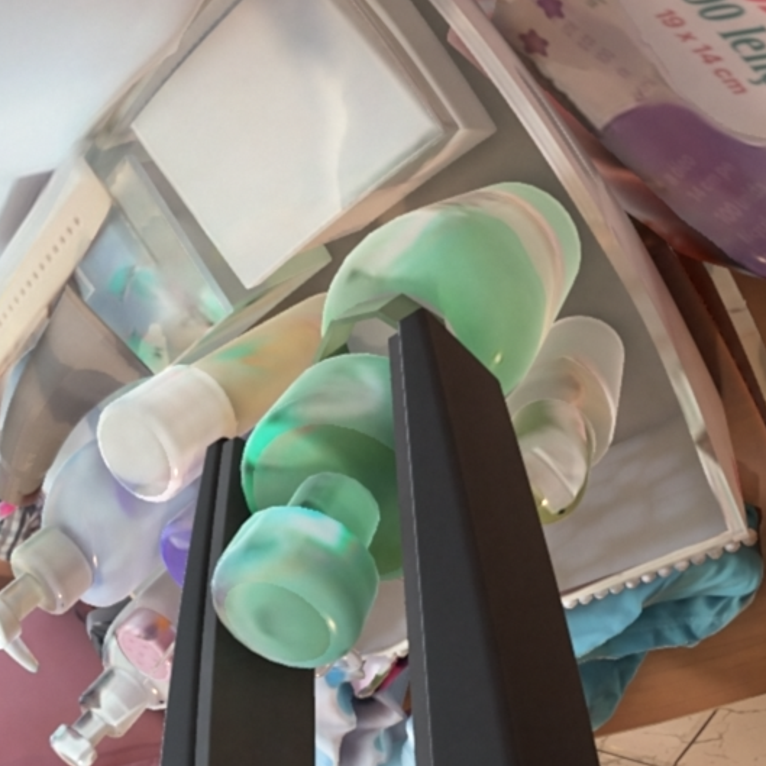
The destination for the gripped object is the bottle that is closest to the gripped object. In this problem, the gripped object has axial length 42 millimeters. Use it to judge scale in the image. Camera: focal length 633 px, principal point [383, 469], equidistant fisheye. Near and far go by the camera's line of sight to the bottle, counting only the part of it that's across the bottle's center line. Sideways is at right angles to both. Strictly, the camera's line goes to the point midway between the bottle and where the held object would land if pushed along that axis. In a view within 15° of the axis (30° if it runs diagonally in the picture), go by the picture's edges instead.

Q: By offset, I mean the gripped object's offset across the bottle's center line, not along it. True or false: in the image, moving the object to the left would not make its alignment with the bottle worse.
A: True
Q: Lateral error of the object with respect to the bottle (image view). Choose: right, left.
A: Right
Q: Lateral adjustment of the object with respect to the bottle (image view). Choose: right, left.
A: Left
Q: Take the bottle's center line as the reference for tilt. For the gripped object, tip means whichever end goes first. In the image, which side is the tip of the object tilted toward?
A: Left
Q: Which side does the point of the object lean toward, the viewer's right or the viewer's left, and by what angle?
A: The viewer's left, 7.2°
